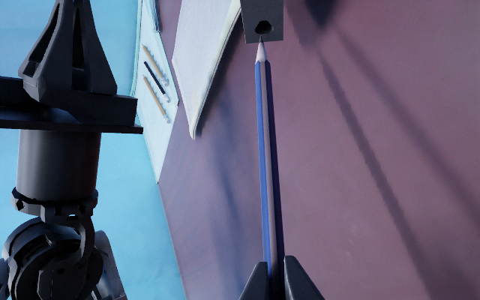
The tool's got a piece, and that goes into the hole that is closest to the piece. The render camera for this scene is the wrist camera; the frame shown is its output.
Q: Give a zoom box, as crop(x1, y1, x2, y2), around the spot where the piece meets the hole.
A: crop(180, 0, 280, 100)
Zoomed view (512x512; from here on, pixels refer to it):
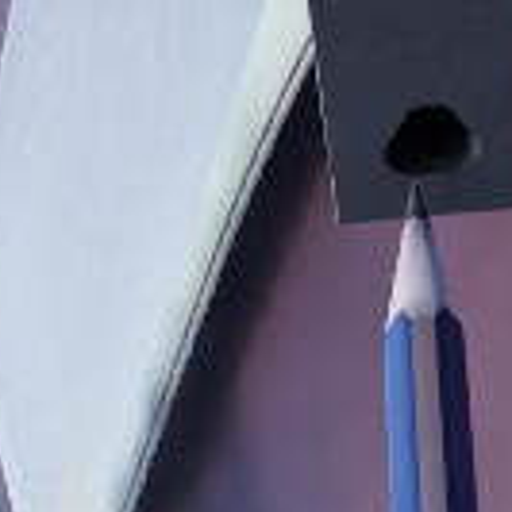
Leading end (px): (414,182)
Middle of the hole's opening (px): (431,144)
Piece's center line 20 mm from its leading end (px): (424,340)
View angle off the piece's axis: 41.9°
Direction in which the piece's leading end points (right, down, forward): [-0.01, -0.86, 0.50]
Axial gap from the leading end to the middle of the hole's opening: 2.3 mm
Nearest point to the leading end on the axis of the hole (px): (432,162)
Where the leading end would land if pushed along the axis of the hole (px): (414,164)
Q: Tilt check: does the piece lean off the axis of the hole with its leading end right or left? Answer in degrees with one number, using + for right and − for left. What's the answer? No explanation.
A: -0.6
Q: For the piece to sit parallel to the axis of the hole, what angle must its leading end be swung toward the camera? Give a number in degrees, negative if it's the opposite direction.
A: 4.6
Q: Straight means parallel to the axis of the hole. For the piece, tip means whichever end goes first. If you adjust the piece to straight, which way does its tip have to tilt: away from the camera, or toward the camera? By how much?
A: Toward the camera, 4.6 degrees
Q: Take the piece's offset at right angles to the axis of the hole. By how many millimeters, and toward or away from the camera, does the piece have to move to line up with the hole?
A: 2.4 mm toward the camera.
